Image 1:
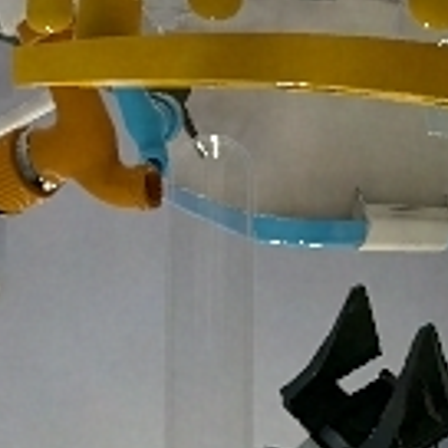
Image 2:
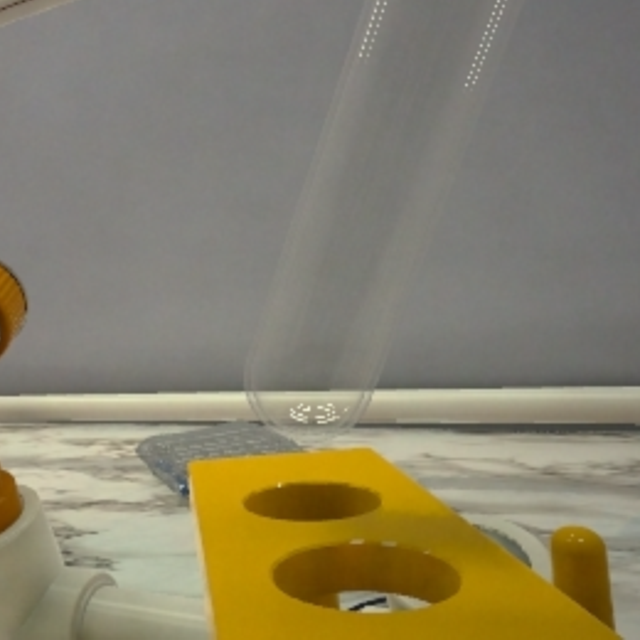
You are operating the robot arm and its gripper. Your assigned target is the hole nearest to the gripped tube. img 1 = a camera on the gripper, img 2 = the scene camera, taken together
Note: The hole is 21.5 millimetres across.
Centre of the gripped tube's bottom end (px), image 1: (211, 137)
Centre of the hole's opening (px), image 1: (185, 83)
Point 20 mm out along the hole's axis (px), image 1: (181, 169)
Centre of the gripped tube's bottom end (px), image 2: (287, 433)
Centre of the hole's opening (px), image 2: (311, 499)
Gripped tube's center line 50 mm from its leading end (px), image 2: (398, 123)
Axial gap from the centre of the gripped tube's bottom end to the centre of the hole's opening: 12.3 mm
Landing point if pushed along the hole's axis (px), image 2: (294, 510)
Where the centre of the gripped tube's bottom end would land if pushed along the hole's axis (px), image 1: (214, 84)

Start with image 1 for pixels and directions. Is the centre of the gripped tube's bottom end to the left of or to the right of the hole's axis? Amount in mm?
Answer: Right, 6.3 mm

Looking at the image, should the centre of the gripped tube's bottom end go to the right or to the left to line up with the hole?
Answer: Left

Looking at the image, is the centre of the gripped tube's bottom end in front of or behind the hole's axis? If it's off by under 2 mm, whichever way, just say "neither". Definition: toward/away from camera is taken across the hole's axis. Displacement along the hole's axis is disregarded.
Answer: neither

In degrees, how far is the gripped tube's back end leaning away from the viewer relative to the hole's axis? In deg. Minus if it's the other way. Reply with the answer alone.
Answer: -26

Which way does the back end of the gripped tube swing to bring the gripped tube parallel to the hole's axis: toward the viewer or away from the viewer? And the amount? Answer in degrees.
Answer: Away, 26°
